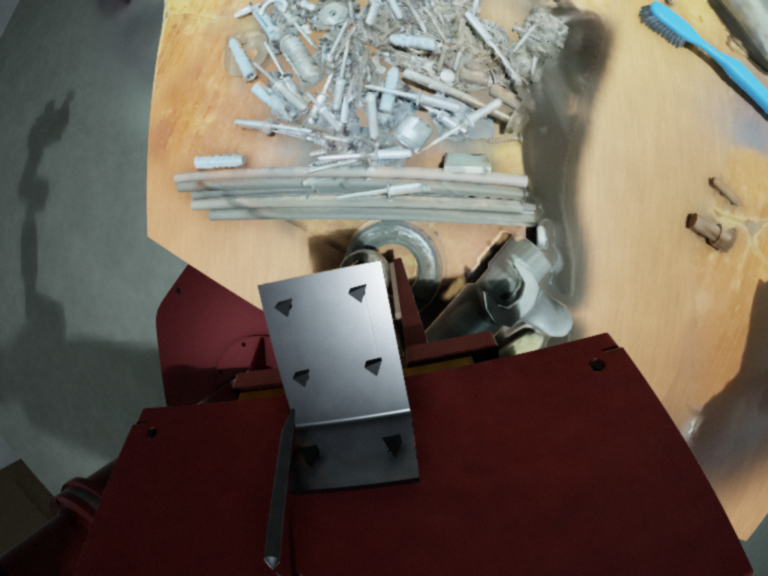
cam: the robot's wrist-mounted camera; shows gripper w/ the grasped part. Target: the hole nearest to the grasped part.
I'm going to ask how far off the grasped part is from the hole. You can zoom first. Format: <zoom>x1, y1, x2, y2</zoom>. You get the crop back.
<zoom>280, 180, 450, 350</zoom>
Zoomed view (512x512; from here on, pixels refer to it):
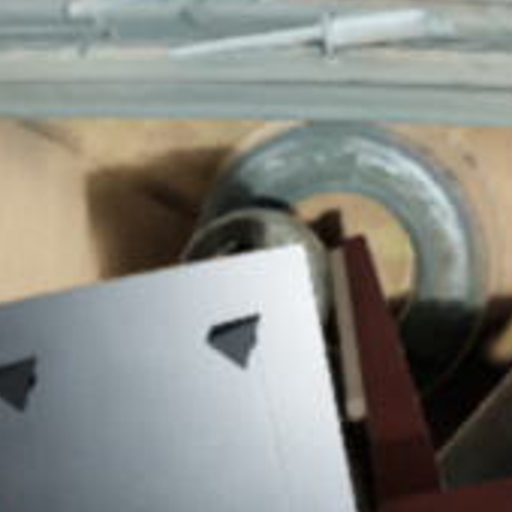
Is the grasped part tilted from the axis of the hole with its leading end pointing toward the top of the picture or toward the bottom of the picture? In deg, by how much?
Hard to tell from this view: probably between 12.0° up and 27.0° down. A closer look or another angle would help.
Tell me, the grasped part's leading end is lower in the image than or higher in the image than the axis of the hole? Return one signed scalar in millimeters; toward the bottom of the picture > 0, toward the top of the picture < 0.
0.4
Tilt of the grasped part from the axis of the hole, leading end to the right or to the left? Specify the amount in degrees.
Can't tell exactly from this view: somewhere between 17.0° left and 22.0° right. A closer look or another angle would help.
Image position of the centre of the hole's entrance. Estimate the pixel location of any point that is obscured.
[335, 272]
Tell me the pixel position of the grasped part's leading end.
[258, 284]
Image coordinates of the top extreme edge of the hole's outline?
[335, 173]
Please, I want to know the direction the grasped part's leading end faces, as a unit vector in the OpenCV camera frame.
[0.14, -0.14, 0.98]
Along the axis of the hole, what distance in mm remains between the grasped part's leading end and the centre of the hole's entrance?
Hard to tell from nearly end-on: roughly 19 to 40 mm. A side view would help.
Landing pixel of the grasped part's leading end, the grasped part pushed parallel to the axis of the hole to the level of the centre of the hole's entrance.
[283, 274]
